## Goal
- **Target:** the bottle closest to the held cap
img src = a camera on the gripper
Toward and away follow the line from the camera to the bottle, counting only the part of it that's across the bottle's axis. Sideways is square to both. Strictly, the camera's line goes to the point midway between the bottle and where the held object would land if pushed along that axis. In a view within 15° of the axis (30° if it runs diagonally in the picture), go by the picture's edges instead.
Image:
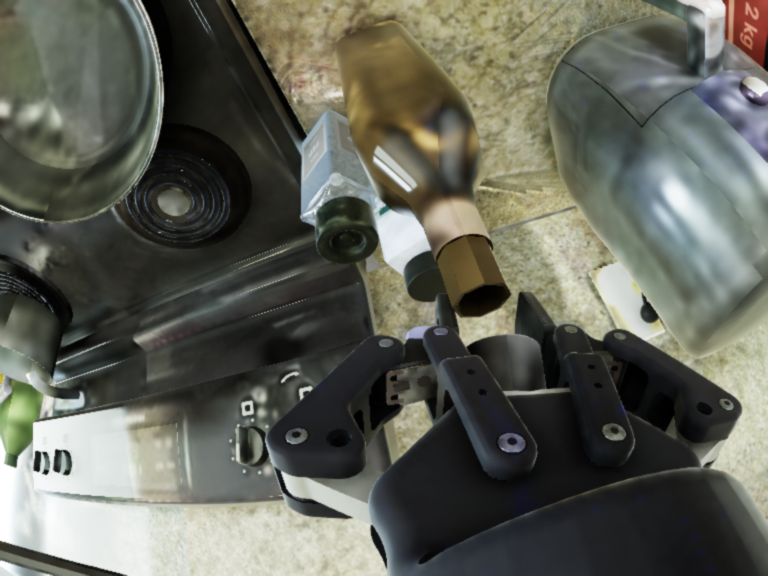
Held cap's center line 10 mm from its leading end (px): (502, 375)
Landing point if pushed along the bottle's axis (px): (482, 301)
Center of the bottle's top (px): (482, 301)
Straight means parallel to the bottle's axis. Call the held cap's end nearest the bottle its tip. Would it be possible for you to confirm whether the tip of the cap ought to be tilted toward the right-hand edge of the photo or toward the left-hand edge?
It ought to be tilted toward the left-hand edge.
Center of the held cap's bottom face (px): (500, 350)
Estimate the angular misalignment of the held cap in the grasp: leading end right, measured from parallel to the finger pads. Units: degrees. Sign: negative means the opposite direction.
0
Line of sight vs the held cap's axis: 67°
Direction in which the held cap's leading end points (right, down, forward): [0.04, -0.83, 0.56]
